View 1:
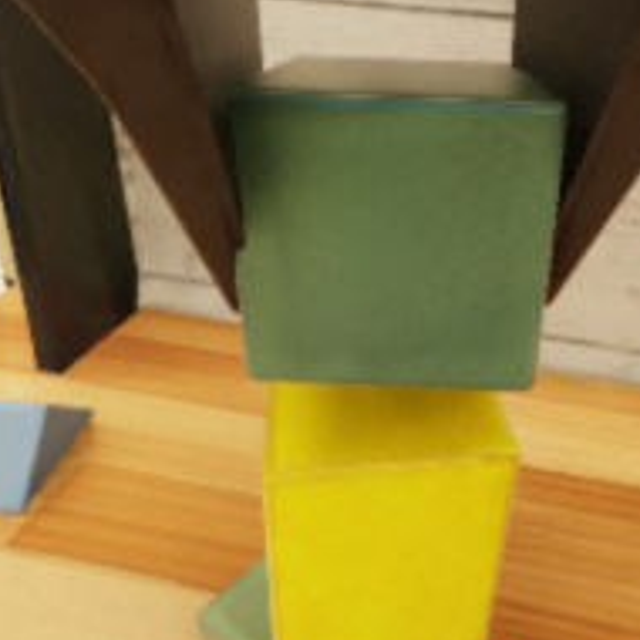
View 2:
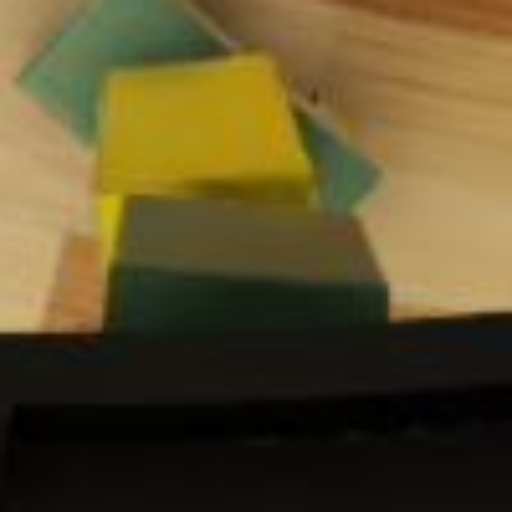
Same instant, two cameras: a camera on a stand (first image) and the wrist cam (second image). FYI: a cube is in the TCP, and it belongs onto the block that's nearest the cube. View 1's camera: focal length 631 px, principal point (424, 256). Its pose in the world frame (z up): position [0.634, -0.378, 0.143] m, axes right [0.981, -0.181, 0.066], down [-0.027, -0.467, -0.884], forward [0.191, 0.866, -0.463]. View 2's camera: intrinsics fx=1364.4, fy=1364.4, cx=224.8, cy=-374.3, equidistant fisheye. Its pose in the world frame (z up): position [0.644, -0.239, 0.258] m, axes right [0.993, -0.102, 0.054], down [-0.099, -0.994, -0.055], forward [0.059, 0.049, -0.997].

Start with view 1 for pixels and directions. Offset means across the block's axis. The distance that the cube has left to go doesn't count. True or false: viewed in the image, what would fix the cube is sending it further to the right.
False
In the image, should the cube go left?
Yes
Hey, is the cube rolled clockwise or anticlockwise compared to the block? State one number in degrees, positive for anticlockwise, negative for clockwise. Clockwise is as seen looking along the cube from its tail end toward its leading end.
-12
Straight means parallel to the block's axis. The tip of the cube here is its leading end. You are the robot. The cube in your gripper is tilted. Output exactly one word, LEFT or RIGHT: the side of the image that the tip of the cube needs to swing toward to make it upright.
LEFT
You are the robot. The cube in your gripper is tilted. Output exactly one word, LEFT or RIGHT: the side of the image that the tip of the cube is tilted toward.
RIGHT
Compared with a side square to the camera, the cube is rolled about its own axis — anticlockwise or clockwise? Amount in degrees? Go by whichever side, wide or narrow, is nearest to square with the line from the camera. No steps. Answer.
Clockwise, 3 degrees
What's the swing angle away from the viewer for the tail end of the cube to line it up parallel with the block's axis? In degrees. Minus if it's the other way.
-5
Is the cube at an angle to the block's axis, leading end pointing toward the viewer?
Yes
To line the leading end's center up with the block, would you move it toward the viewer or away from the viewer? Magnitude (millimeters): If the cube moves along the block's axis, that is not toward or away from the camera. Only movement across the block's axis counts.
Toward, 0.2 mm
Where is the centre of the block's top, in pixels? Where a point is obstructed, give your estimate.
(381, 379)
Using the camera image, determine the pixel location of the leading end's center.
(398, 321)
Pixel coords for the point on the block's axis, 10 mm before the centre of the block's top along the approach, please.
(384, 313)
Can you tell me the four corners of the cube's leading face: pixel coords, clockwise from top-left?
(301, 267), (507, 275), (536, 397), (242, 385)
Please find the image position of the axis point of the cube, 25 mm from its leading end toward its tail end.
(402, 112)
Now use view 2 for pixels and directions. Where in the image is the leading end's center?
(229, 309)
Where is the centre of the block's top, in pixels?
(212, 281)
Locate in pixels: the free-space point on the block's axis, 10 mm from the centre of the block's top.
(215, 313)
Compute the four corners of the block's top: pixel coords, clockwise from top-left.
(88, 192), (312, 168), (330, 361), (115, 385)
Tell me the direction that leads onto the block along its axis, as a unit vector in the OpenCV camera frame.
[-0.05, 0.05, 1.00]
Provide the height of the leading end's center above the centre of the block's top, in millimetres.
8.8 mm
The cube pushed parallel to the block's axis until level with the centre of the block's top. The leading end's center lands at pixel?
(225, 280)
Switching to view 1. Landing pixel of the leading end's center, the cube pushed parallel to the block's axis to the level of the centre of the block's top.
(395, 379)
